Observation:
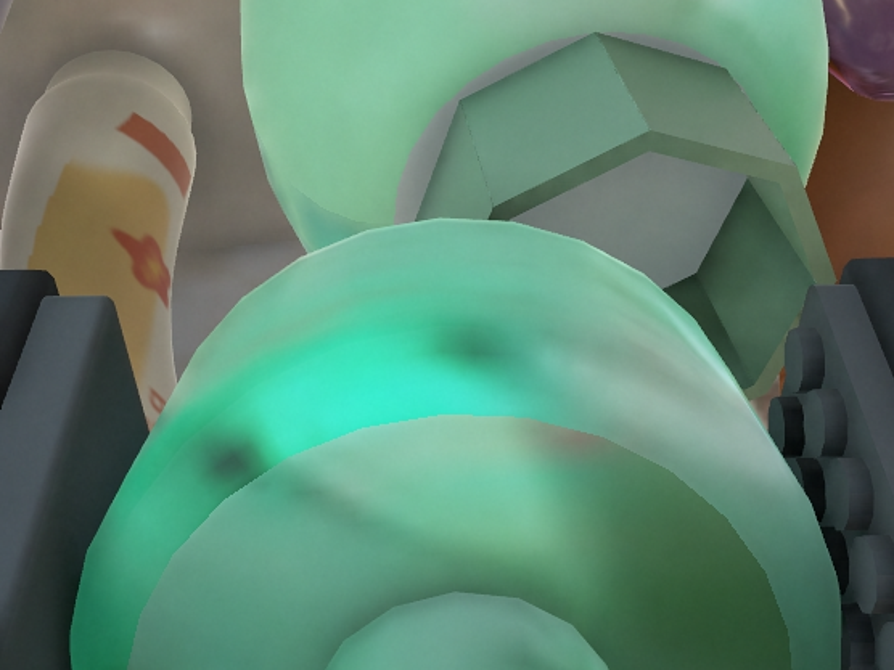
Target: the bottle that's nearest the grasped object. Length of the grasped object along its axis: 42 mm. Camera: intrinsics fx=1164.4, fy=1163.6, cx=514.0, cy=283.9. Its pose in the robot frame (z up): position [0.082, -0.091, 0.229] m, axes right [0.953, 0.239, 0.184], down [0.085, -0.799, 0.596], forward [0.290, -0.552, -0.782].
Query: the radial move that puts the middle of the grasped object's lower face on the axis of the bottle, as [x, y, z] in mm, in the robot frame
[14.9, 3.1, 0.0]
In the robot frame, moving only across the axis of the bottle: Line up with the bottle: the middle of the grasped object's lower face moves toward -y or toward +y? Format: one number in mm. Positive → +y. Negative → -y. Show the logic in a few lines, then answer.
Move to the right ≈ 14.6 mm, along [0.88, 0.48, 0.00]
Move further from the camera ≈ 4.4 mm, along [0.48, -0.88, 0.00]
y: 14.6 × 0.48 + 4.4 × -0.88 = 3.1 mm
Answer: 3.1
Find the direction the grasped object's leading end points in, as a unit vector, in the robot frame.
[0.19, -0.29, -0.94]
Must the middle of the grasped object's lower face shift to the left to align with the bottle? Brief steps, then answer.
Leading end at [459, 505], bottle at [643, 308]
Gap along the axis ≈ 16.0 mm
Pushed straight on, it lands at [423, 327]
Its miss has a component of 215.1 px to the left
Scale that way ≈ 14.73 px/mm
Offset = 215.1 / 14.73 = 14.6 mm
Answer: no
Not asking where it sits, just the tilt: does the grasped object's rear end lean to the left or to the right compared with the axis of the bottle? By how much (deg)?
left, 2°
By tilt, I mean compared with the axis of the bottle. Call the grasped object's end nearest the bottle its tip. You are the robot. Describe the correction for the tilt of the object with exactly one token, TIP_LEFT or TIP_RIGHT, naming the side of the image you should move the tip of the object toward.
TIP_LEFT
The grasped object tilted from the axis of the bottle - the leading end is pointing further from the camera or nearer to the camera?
further
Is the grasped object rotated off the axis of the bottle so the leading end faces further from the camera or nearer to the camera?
further
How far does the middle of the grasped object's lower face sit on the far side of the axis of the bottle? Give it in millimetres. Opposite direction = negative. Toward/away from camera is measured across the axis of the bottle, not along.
-4.4
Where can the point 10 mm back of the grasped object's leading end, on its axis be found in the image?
[461, 607]
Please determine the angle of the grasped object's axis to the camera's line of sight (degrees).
29°
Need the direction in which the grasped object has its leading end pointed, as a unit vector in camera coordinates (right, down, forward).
[-0.06, -0.31, 0.95]
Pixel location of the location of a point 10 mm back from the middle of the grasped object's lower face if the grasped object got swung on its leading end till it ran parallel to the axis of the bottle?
[488, 655]
